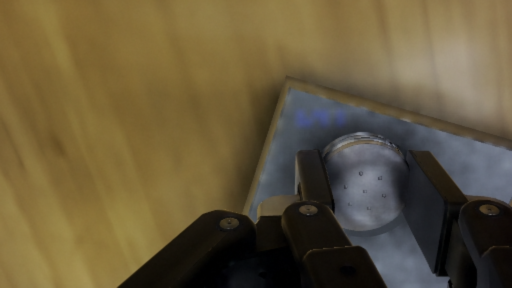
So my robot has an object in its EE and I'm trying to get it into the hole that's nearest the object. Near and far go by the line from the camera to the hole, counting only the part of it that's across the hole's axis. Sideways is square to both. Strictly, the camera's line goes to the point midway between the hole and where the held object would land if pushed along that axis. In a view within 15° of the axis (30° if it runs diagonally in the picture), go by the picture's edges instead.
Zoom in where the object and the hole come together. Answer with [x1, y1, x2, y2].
[230, 68, 450, 288]
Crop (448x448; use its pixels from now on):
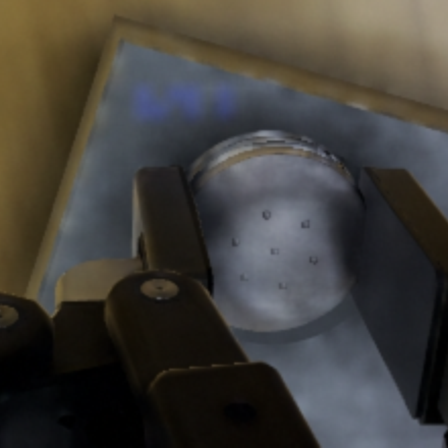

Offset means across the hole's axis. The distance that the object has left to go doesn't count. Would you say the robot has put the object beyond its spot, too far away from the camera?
No

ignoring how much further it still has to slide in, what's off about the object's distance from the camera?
it's too close

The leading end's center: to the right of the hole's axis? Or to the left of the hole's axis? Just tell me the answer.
Left
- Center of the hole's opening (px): [280, 247]
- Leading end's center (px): [262, 221]
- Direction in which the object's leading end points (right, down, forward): [0.00, -0.36, 0.93]
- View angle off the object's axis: 27.0°
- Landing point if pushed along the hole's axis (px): [258, 211]
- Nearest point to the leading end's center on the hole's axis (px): [285, 258]
